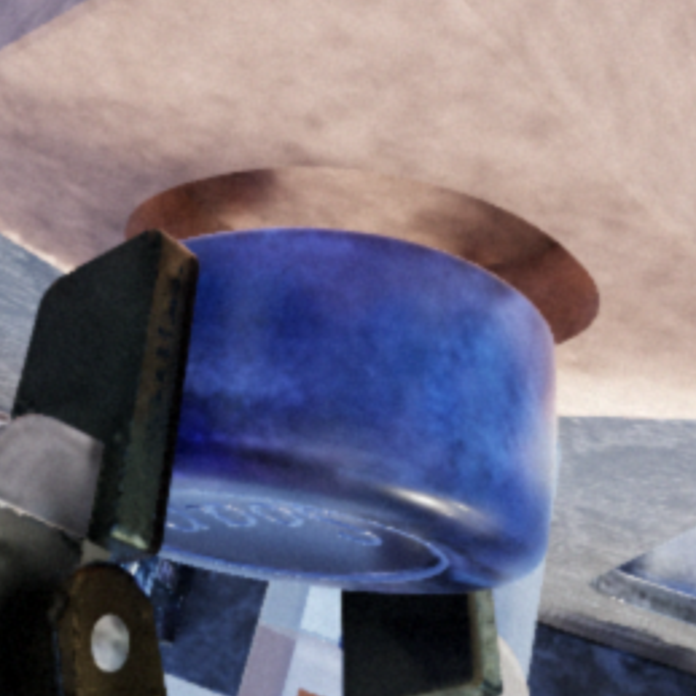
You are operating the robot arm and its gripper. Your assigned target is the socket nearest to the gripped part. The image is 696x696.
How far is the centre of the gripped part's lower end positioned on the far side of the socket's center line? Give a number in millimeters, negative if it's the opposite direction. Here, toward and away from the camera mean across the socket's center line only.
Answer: -4.0

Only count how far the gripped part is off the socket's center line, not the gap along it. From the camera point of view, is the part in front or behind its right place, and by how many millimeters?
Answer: In front, 4.0 mm

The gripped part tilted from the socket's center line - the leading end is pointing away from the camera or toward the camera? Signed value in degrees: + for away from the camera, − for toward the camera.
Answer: 4

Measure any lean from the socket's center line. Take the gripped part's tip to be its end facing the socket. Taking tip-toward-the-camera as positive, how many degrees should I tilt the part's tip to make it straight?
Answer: 4 degrees

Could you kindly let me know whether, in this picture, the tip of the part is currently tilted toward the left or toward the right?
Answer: The tip is tilted toward the left.

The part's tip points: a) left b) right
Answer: a

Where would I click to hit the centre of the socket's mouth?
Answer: [334, 278]

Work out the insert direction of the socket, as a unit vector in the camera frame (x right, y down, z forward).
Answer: [0.32, -0.83, 0.45]

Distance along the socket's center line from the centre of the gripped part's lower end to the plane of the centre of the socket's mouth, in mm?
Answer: 10.9 mm

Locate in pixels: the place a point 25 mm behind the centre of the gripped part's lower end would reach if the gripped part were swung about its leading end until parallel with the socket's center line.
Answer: [239, 502]

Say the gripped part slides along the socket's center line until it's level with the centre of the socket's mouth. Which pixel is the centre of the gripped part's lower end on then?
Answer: [312, 260]
